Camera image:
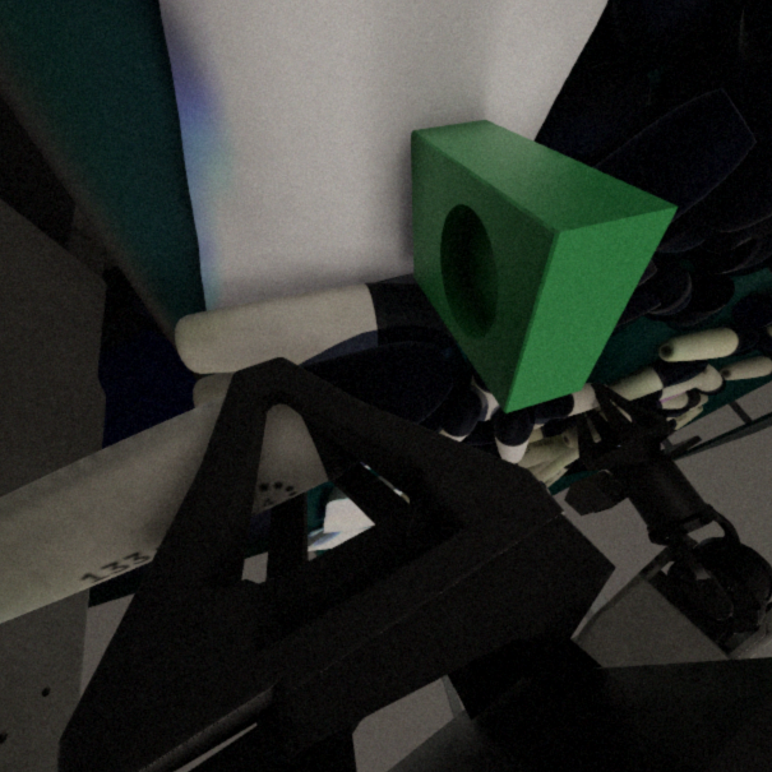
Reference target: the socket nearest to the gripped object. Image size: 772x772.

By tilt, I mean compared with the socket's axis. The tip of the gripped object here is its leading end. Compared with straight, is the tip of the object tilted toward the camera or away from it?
The tip is tilted 10.9° away from the camera.

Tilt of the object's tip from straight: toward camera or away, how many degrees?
Away, 10.9°

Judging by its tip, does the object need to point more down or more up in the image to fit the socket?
down

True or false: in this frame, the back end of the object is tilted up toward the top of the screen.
False

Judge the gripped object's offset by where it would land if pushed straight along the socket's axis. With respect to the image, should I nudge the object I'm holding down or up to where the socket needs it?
up

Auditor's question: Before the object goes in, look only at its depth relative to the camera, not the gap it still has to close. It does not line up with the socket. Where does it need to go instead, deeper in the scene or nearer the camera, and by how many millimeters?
Nearer the camera, 13 mm

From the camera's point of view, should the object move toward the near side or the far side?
Toward the near side.

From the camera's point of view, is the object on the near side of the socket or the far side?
The far side.
